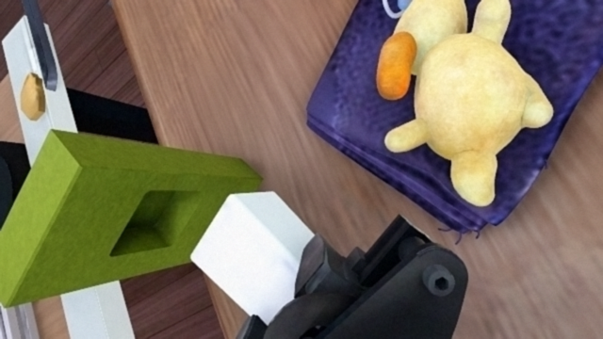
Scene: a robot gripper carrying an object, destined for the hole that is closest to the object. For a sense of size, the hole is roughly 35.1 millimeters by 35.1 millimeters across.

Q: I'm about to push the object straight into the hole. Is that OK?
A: Not yet. Move the object 2.23 cm to the left and 0.17 cm further from the camera. Then guide it straight in.
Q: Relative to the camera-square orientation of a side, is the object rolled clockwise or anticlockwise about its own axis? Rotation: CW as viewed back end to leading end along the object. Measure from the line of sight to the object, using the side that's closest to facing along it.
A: Anticlockwise
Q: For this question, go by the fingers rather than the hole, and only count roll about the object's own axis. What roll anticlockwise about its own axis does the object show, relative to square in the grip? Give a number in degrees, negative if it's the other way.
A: 8
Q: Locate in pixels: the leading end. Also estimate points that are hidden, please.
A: [233, 221]
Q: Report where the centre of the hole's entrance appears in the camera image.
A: [161, 221]
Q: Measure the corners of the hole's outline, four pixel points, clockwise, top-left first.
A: [147, 190], [207, 190], [172, 246], [107, 257]
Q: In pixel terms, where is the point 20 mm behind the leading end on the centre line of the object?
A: [264, 252]
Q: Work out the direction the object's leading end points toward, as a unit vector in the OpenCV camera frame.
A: [-0.71, -0.60, 0.36]
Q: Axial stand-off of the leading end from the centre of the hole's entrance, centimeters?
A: 2.44 cm
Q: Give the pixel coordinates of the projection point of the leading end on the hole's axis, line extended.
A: [193, 259]
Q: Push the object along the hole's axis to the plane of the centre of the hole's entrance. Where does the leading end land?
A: [199, 186]
